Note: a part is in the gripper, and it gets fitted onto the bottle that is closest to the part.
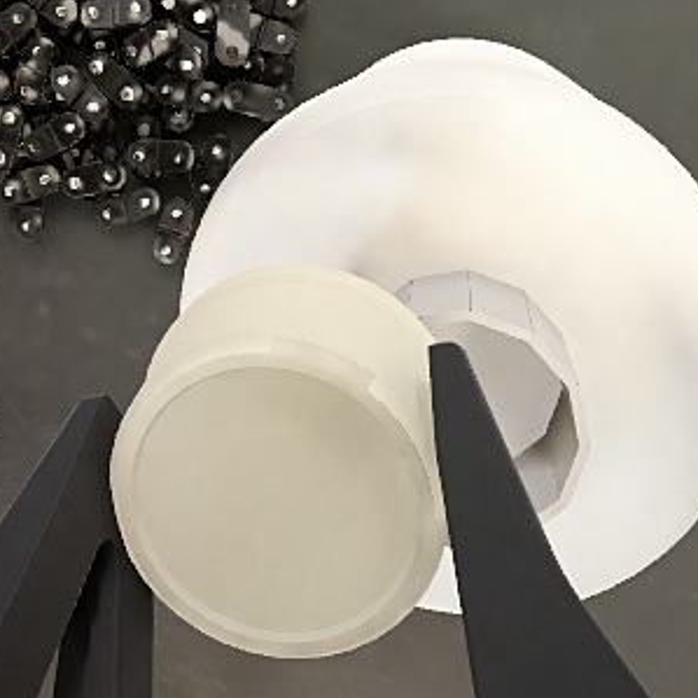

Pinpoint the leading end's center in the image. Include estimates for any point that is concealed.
(302, 409)

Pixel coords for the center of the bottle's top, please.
(461, 430)

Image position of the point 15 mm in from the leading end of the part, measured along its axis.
(286, 462)

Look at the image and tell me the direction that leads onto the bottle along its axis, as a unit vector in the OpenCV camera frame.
[0.20, -0.08, 0.98]

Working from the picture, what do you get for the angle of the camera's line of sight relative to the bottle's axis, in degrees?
22

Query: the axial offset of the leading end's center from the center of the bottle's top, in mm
4

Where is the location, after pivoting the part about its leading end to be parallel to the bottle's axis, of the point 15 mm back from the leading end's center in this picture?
(284, 458)

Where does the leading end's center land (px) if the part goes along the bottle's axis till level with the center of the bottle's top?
(307, 397)

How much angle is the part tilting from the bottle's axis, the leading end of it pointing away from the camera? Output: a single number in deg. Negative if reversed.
-2

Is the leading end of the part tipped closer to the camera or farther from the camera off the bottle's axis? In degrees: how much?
2 deg closer

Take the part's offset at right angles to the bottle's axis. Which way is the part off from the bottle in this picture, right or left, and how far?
Left, 21 mm

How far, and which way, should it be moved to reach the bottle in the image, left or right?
21 mm right
